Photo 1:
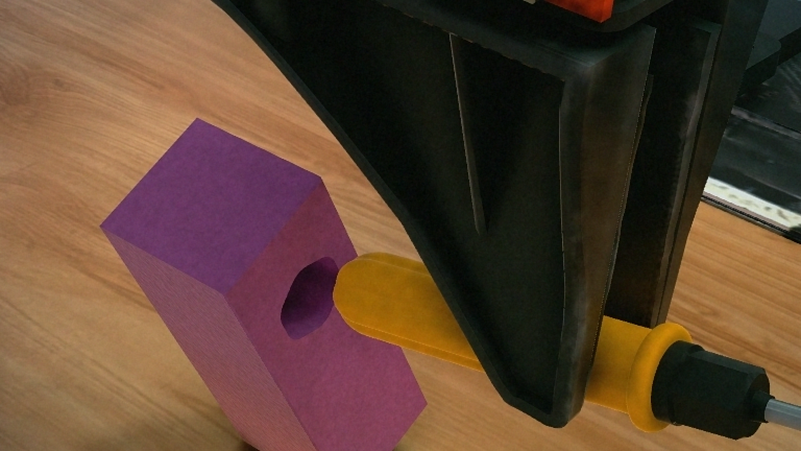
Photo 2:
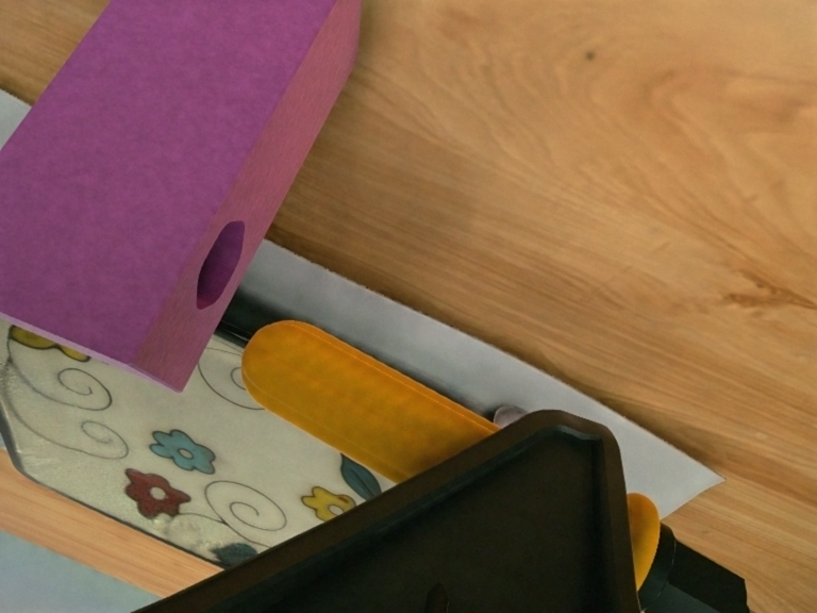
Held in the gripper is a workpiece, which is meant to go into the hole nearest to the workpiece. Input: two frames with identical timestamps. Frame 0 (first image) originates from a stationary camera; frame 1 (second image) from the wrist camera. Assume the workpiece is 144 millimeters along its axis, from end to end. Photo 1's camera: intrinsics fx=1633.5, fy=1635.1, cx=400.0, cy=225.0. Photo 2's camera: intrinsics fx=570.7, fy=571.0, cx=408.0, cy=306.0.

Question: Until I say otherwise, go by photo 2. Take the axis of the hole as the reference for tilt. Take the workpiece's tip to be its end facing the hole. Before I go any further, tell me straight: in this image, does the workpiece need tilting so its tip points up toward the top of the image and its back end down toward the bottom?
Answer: No
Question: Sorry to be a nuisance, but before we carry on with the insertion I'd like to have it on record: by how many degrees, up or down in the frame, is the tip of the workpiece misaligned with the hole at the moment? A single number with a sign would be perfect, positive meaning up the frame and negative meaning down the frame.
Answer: +6°
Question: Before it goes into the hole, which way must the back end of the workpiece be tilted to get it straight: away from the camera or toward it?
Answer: The back end must be tilted 8° away from the camera.
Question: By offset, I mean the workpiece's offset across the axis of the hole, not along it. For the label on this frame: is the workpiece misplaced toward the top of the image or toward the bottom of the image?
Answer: Bottom
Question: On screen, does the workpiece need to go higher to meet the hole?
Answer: Yes
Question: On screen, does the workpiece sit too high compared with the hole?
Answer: No
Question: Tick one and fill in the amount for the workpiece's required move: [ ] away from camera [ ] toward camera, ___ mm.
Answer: Away from camera, 3.8 mm
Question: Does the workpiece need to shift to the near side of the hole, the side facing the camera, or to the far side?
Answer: far
